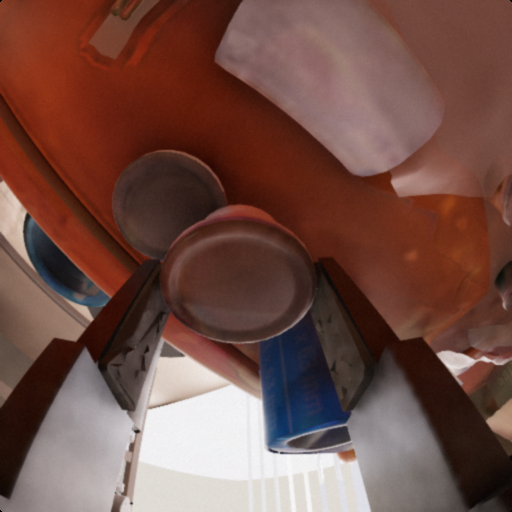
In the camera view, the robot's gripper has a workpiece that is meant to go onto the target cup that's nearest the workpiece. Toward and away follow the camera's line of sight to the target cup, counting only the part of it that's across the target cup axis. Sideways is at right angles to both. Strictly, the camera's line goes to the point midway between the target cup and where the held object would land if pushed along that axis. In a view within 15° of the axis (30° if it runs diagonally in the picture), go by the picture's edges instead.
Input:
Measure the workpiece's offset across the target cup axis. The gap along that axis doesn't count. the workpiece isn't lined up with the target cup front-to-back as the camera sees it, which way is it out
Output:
back, away from the camera
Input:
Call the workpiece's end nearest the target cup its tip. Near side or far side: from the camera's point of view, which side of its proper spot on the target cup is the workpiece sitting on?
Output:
Far side
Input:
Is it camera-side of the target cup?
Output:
No.
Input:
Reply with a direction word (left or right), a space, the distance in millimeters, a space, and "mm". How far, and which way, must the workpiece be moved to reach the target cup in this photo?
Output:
left 27.1 mm
